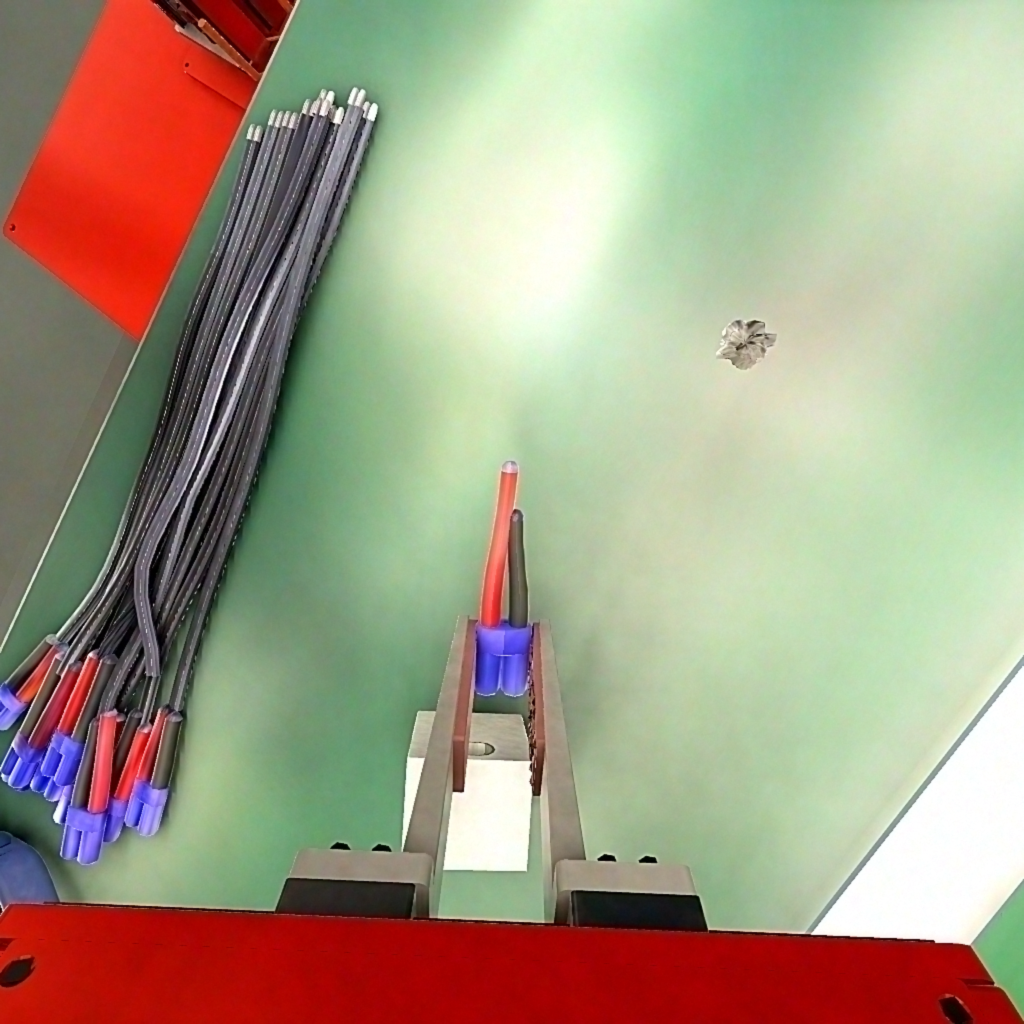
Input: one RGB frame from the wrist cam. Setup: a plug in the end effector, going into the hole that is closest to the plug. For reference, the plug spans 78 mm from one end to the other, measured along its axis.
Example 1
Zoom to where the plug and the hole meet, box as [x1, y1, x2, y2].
[310, 530, 680, 900]
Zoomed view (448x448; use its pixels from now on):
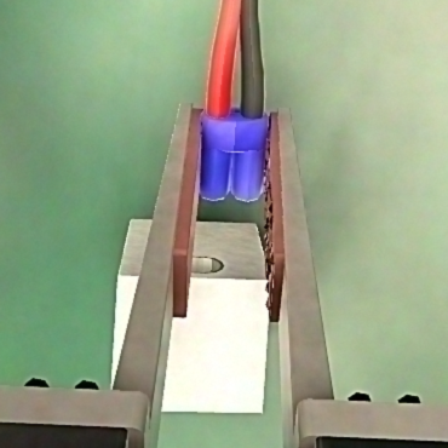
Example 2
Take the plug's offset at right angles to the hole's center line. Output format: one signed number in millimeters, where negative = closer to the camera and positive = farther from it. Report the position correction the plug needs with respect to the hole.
9
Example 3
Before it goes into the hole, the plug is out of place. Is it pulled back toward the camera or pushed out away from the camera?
Pulled back
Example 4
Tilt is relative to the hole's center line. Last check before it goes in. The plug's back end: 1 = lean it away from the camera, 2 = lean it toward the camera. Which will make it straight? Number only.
1
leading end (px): x=229, y=193
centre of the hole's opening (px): x=186, y=264
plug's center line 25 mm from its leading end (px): x=235, y=111
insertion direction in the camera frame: [-0.06, 1.00, 0.03]
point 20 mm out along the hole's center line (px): x=191, y=195
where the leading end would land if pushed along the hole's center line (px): x=224, y=279
